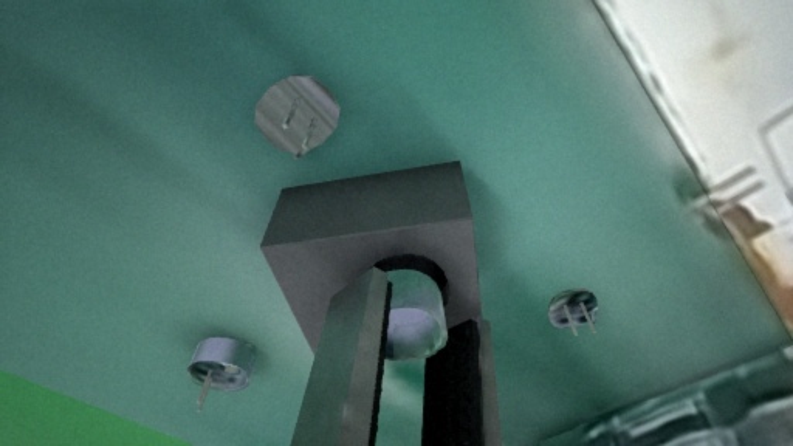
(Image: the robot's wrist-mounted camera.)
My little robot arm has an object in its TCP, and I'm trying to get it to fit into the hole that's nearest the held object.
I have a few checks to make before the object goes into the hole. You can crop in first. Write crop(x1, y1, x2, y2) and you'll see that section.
crop(320, 220, 500, 400)
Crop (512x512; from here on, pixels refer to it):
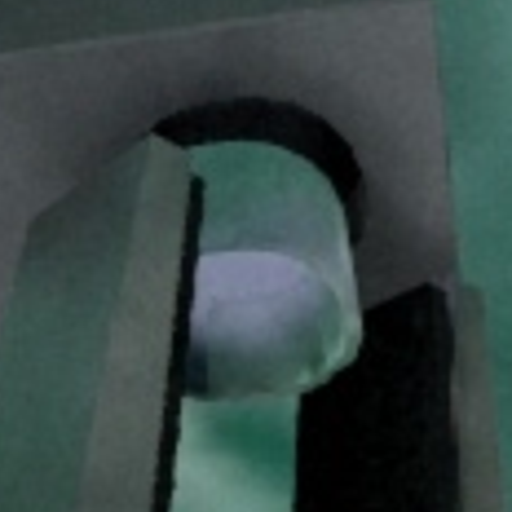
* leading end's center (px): (234, 223)
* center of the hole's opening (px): (248, 199)
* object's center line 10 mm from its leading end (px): (239, 303)
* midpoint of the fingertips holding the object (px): (257, 280)
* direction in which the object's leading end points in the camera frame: [-0.04, -0.66, 0.75]
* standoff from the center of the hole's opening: 4.1 mm
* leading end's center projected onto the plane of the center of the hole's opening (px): (234, 194)
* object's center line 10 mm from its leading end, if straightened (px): (235, 300)
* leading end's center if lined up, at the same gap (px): (249, 228)
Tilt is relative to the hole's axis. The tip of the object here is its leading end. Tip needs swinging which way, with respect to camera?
Away from the camera.
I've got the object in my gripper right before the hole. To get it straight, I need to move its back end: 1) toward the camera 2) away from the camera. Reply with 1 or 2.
1
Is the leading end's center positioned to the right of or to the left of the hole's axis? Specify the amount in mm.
left, 1.5 mm
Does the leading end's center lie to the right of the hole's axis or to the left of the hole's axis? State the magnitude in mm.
left, 1.5 mm
